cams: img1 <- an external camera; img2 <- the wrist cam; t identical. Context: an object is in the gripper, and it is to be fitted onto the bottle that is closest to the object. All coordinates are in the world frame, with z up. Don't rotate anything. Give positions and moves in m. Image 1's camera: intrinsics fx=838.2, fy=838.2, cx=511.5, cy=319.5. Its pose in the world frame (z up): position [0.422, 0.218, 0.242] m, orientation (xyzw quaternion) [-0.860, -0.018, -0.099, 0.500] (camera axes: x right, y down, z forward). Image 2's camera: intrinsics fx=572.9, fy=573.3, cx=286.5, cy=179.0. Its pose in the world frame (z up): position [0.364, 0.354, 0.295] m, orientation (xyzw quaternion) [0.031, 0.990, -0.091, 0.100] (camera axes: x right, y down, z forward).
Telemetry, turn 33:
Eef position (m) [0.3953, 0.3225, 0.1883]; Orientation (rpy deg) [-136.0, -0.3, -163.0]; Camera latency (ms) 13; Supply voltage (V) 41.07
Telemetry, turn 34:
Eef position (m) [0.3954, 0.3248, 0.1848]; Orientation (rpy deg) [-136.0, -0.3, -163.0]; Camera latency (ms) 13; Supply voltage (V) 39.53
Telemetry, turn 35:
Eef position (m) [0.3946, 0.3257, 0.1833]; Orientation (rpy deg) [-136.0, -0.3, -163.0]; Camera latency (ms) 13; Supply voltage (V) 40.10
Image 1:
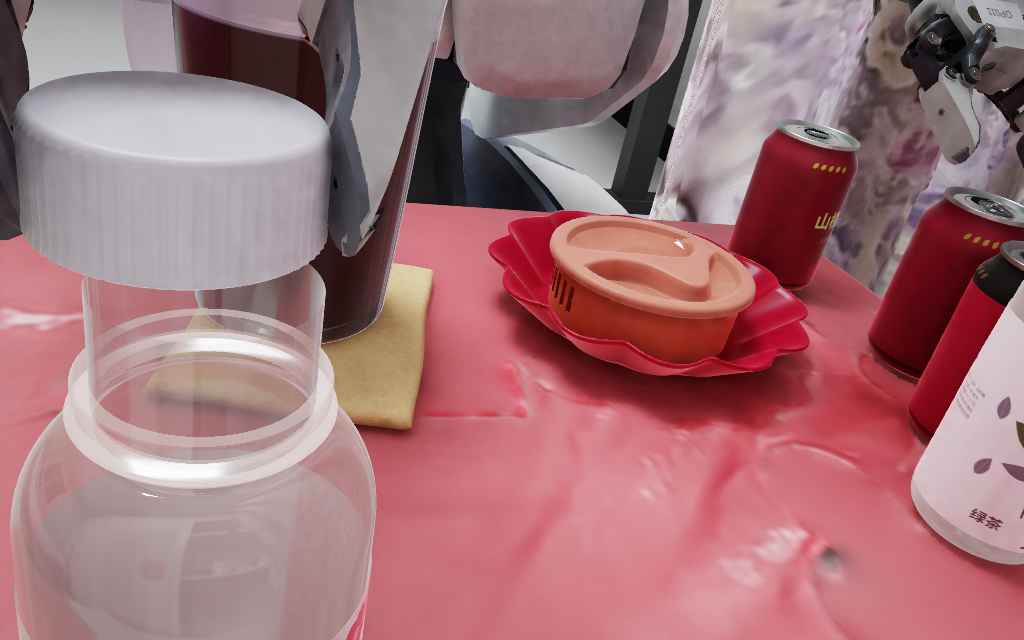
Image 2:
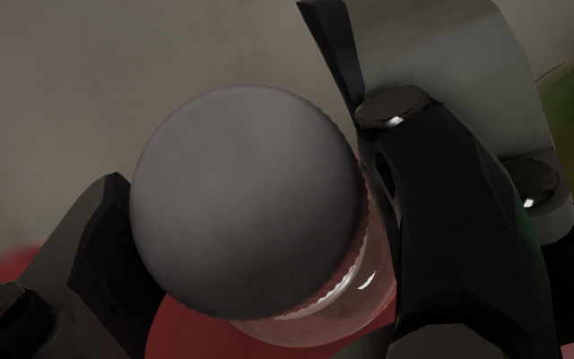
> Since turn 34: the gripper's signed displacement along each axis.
[-0.0008, 0.0009, -0.0015]
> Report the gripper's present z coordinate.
0.1833
